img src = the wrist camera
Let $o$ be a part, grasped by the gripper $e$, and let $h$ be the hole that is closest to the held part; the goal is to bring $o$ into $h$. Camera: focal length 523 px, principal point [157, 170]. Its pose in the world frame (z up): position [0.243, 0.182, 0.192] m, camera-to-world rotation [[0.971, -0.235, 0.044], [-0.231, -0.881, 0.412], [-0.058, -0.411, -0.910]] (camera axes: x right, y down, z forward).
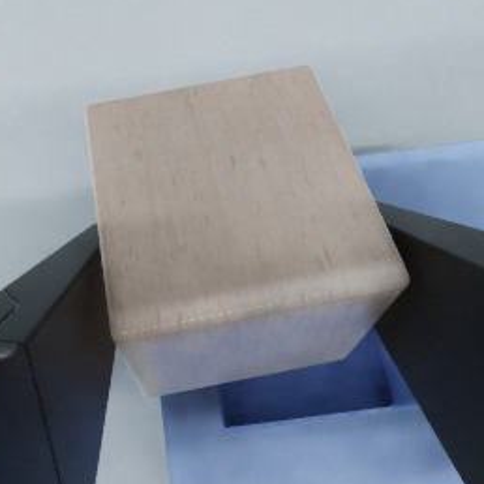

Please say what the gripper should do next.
Swing the part's back end 9° down in the image, pivoting on its leading end. Twist it 4° clockwise, as seen from its back end. Shift the part 22 mm right and 5 mm down in the image. Then push it straight in.

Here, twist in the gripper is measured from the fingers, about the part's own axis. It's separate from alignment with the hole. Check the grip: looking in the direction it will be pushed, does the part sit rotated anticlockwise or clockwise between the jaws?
It sits rotated anticlockwise between the jaws.

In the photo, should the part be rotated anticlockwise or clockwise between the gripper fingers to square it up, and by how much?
It should be rotated 5° clockwise between the fingers.

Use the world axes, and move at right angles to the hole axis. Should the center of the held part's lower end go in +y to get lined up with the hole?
no

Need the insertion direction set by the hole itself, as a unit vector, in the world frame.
[0.00, 0.00, -1.00]

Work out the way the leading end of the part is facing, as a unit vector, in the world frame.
[-0.01, -0.16, -0.99]

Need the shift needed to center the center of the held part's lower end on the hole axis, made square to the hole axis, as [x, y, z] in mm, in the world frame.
[20.0, -9.7, 0.0]

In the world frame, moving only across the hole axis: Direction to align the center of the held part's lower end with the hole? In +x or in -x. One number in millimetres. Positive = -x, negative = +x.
-20

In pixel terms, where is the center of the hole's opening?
[305, 308]

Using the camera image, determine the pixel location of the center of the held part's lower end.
[221, 280]

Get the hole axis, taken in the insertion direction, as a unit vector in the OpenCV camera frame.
[0.06, 0.41, 0.91]

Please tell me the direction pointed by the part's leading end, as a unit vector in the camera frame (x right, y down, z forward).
[0.08, 0.55, 0.83]

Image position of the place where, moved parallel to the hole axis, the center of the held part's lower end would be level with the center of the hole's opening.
[218, 290]

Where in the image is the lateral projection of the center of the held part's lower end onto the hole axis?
[315, 299]
